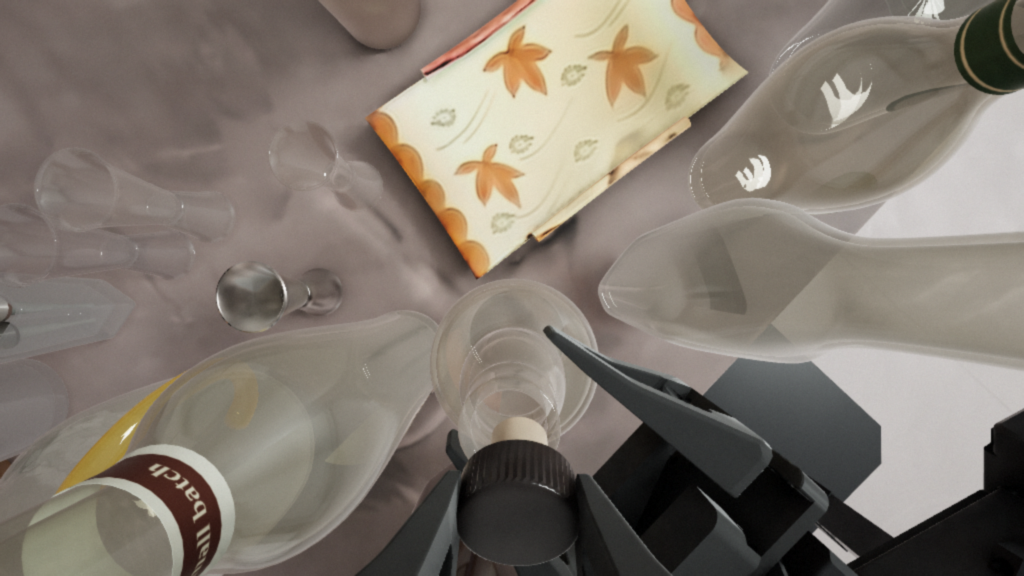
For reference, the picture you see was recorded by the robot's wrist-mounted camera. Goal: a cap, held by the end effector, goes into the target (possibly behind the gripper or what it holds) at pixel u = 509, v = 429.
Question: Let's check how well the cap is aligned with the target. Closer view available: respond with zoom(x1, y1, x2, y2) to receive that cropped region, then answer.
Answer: zoom(420, 330, 630, 540)
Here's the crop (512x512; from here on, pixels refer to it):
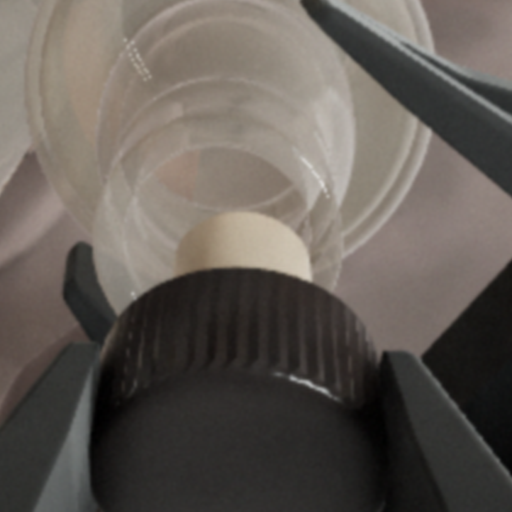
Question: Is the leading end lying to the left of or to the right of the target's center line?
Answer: Right
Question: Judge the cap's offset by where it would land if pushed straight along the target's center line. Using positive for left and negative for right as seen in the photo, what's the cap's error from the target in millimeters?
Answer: -3.0 mm
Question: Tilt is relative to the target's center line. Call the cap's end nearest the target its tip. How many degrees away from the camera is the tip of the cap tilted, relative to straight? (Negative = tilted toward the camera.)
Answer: -24°
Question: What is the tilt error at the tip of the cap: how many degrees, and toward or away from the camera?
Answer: 24° toward the camera
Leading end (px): (241, 259)
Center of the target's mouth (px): (217, 243)
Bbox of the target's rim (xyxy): [121, 147, 313, 338]
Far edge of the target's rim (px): (213, 339)
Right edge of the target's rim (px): (314, 247)
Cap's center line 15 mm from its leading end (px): (239, 369)
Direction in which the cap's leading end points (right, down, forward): [0.03, -0.42, 0.91]
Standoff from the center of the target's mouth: 5.2 mm
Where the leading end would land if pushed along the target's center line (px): (242, 242)
